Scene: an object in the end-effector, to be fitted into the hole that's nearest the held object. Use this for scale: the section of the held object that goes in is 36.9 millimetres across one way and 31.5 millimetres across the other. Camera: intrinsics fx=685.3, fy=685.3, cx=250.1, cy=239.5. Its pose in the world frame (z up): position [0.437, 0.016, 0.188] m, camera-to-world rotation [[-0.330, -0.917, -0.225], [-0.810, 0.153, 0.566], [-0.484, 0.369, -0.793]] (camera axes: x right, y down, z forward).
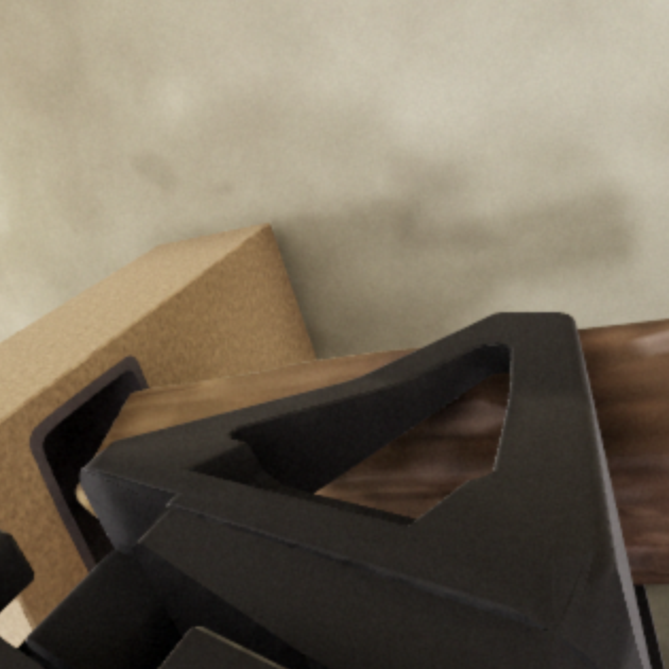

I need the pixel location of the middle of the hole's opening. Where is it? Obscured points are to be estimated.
[117, 467]
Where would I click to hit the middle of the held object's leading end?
[142, 483]
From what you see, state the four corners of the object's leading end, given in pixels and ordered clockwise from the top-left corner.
[127, 388], [201, 475], [157, 584], [67, 494]
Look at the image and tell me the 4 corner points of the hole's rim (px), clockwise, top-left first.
[37, 440], [131, 364], [183, 489], [102, 581]
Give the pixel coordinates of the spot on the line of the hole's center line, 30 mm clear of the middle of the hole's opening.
[211, 472]
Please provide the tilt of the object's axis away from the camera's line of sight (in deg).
47°
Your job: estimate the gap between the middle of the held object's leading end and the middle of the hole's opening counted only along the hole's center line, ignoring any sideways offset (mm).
6.3 mm
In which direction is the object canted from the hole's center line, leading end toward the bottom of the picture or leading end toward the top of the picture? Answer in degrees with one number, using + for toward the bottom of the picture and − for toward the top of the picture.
5
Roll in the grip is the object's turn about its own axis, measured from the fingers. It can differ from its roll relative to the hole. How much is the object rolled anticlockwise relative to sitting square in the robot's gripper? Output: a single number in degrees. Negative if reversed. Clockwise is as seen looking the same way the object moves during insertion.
13
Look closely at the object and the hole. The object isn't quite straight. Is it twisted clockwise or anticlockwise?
anticlockwise
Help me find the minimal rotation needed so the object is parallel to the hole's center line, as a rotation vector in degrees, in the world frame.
[-4, 0, -3]
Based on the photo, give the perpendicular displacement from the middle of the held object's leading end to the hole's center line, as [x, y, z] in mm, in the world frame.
[4.4, 0.0, -0.1]
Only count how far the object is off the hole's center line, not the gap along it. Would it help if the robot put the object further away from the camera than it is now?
No
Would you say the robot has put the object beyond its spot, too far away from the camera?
Yes
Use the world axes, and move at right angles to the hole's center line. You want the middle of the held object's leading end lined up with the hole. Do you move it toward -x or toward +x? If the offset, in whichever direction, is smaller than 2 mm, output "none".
+x
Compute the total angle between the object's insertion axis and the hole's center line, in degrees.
5°
